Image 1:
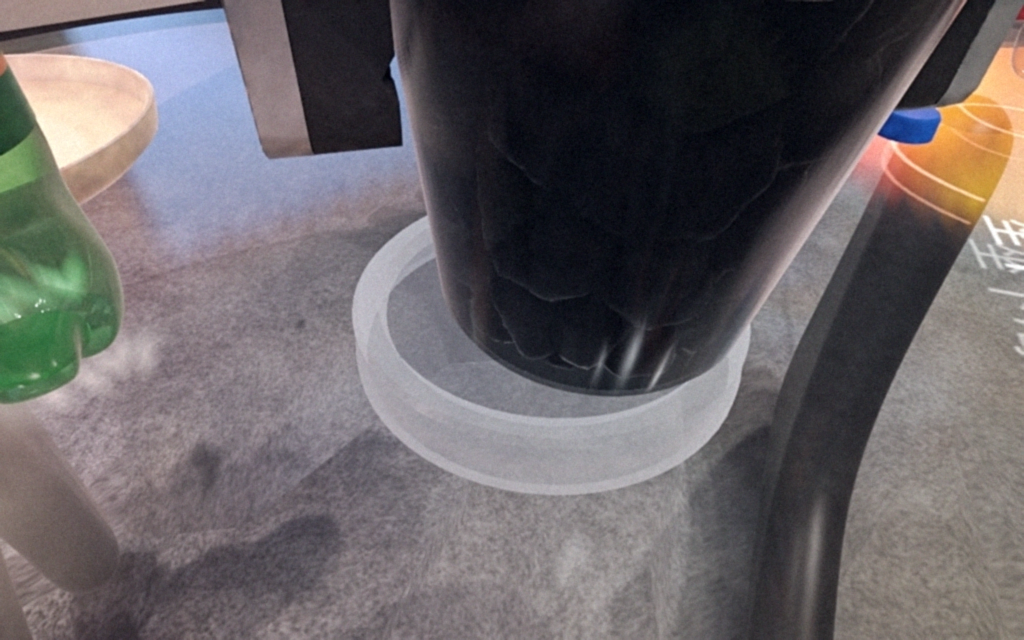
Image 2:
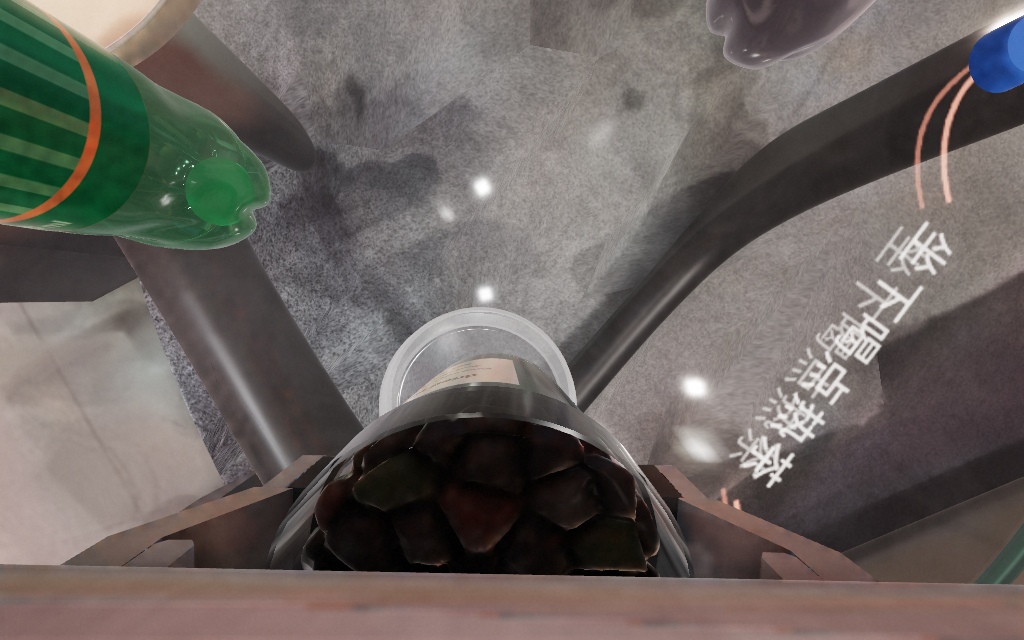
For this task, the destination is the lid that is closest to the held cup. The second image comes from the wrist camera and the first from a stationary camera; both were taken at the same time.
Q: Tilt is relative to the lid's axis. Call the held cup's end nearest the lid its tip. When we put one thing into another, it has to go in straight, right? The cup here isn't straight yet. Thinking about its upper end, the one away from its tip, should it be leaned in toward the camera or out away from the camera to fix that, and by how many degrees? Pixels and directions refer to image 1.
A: Out away from the camera, 4 degrees.
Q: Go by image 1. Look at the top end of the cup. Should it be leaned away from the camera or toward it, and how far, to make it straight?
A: Away from the camera, 4 degrees
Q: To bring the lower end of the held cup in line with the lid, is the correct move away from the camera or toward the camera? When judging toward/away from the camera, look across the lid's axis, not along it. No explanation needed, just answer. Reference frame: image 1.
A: Away
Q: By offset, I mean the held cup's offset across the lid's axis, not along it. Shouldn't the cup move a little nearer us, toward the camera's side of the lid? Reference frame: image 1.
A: No
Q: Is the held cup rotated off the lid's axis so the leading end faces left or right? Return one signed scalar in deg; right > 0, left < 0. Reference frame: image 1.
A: -3
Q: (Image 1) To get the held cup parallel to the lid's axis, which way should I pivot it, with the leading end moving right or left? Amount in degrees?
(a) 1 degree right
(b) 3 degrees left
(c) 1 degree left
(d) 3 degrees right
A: d
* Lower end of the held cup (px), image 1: (590, 281)
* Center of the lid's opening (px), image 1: (549, 285)
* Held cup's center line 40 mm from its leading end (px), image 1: (637, 38)
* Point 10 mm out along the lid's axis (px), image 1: (553, 238)
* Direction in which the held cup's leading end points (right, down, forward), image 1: [-0.05, 0.70, 0.71]
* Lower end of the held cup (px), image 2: (494, 425)
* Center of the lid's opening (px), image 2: (477, 409)
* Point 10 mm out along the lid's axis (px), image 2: (475, 420)
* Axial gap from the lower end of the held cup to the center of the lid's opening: 2.9 mm
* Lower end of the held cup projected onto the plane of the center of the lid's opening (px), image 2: (494, 422)
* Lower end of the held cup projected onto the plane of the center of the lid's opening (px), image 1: (589, 294)
